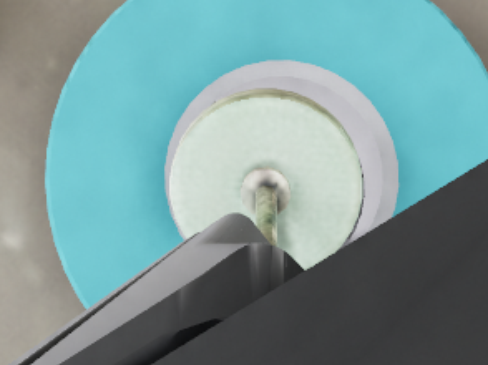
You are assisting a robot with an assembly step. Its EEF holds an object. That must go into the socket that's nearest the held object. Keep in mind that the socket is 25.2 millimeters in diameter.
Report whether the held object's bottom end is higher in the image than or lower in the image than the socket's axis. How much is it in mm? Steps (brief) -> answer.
Bottom at (266, 179), socket at (282, 176)
Gap along the axis ≈ 4.5 mm
Pushed straight in, it lands at (264, 182)
Its miss has a component of 6.3 px toward the bottom of the picture
Scale that way ≈ 7.99 px/mm
Offset = 6.3 / 7.99 = 0.8 mm
=> 0.8 mm lower

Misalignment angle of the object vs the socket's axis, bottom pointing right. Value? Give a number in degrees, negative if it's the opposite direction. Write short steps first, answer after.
Bottom at (266, 179)
10 mm back along its center line: (264, 203)
If it were straight, that would be at (272, 171)
The difference has a component of 7.6 px left
At about 8.71 px/mm, that's 7.6 / 8.71 = 0.9 mm
Its top leans asin(0.9 / 10) = 5° that way, so its bottom points right
=> 5

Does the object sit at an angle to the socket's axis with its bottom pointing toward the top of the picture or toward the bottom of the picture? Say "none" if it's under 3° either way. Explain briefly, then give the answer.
Bottom at (266, 179)
10 mm back along its center line: (264, 203)
If it were straight, that would be at (272, 171)
The difference has a component of 32.0 px toward the bottom of the picture
At about 8.7 px/mm, that's 32.0 / 8.7 = 3.7 mm
Its top leans asin(3.7 / 10) = 22° that way, so its bottom points toward the top of the picture
=> Up
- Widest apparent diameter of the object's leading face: 189 px
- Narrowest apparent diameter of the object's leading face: 180 px
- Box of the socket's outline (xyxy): [181, 76, 382, 277]
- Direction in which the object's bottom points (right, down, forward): [0.04, -0.33, 0.94]
